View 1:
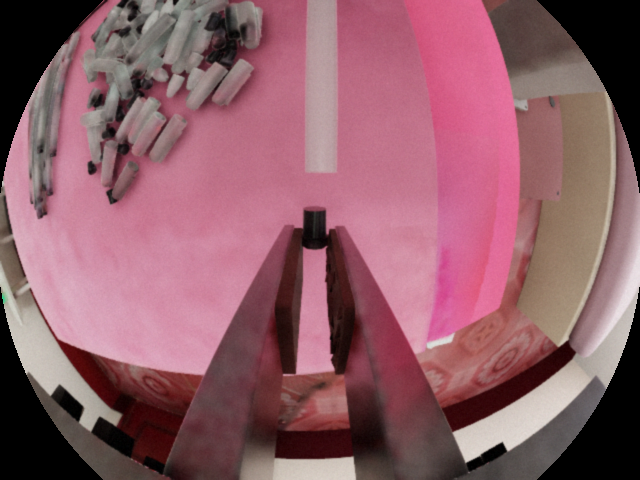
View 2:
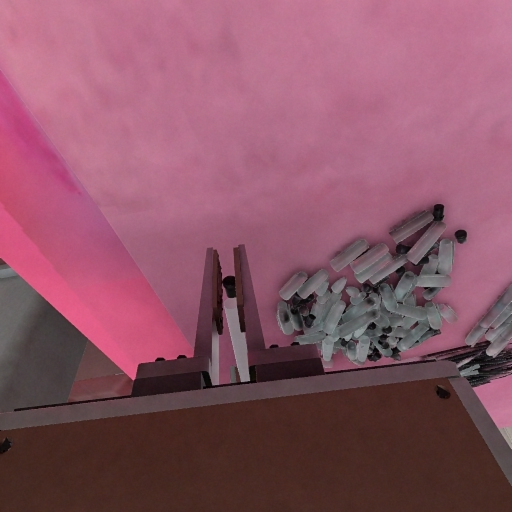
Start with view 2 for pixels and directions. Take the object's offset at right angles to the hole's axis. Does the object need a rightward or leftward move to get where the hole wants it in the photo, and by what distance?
Leftward, 1.6 mm
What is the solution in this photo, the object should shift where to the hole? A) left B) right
A
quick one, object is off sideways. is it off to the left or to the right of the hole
to the right
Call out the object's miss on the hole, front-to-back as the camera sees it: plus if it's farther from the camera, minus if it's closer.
-2.6 mm
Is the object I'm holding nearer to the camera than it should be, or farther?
It's nearer than it should be.
